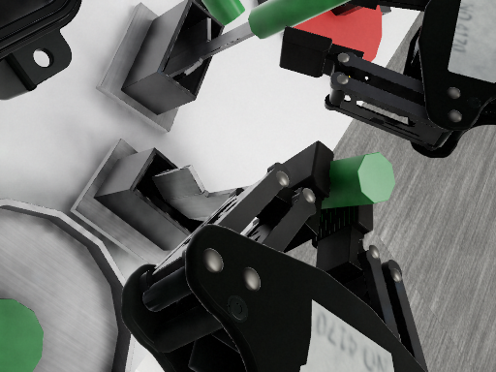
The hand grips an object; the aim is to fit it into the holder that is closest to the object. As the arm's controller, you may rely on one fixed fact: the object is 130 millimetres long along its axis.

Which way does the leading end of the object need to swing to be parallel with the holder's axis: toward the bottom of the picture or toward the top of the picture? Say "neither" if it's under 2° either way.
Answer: neither

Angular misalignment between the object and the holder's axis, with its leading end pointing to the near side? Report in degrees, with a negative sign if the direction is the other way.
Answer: -9

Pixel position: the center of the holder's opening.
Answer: (179, 198)

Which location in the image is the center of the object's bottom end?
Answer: (183, 198)

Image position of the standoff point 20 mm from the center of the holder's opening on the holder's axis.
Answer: (204, 194)

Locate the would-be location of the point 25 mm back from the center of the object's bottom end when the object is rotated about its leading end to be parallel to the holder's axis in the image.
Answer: (215, 192)

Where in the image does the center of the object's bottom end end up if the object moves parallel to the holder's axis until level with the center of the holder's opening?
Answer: (180, 198)
